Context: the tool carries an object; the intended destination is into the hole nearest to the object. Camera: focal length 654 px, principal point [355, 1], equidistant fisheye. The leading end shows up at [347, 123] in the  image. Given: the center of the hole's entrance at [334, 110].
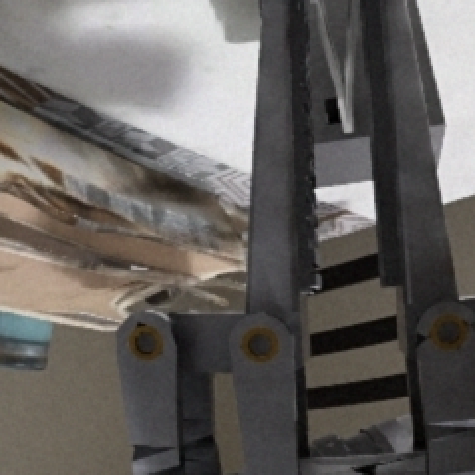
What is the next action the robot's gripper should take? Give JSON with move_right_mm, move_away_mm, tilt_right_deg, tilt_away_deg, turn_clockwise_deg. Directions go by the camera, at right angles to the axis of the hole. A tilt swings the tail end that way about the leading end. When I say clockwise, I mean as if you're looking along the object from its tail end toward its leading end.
{"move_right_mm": -3.5, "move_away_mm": 6.5, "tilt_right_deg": -1, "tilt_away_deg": -1, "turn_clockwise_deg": -4}
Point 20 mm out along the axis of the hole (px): [328, 80]
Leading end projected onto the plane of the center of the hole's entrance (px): [348, 128]
